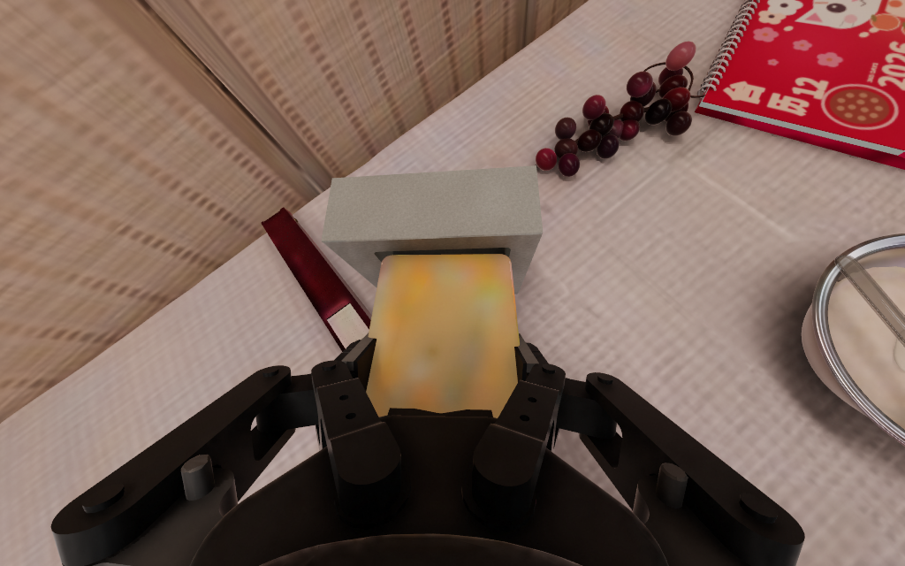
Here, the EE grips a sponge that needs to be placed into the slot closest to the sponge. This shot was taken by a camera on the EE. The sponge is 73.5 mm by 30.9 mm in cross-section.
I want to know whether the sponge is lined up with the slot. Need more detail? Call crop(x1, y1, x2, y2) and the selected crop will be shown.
crop(290, 190, 590, 490)
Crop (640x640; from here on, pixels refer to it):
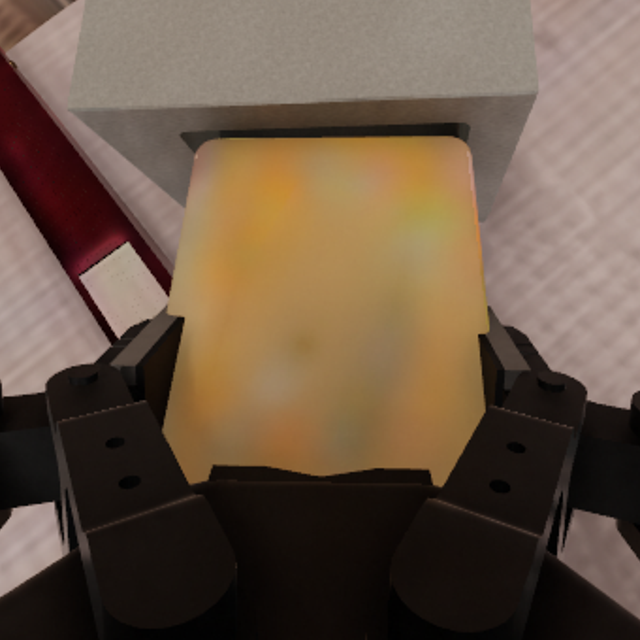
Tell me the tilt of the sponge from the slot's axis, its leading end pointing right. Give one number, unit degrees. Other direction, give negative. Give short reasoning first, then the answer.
Leading end at [335, 165]
50 mm back along its center line: [329, 335]
If it were straight, that would be at [331, 344]
The difference has a component of 3.1 px left
At about 3.95 px/mm, that's 3.1 / 3.95 = 0.8 mm
Its rear end leans asin(0.8 / 50) = 1° that way, so its leading end points right
Final answer: 1
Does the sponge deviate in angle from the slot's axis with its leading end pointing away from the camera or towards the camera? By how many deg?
away, 12 degrees
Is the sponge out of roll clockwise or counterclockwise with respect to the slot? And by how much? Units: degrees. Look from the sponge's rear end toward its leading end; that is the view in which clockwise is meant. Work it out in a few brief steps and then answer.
Across its leading end, its midline runs from [209, 166] to [463, 164]
Matched to the slot, that would run from [211, 170] to [463, 160]
So it's rolled about 3° clockwise
Final answer: clockwise, 3 degrees
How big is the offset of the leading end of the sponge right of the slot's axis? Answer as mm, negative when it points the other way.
2.0
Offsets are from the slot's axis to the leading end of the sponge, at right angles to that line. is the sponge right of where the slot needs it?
yes
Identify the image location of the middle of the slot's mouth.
[328, 153]
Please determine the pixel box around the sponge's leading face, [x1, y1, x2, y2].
[205, 132, 461, 194]
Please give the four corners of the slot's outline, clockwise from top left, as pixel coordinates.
[175, 131], [471, 122], [461, 171], [216, 177]
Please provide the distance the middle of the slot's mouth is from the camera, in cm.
17.6 cm
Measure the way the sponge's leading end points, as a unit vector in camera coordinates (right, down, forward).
[0.02, -0.86, 0.51]
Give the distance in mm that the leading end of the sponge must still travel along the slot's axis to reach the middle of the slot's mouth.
3.6 mm
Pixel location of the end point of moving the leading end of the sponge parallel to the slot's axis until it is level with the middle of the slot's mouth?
[335, 154]
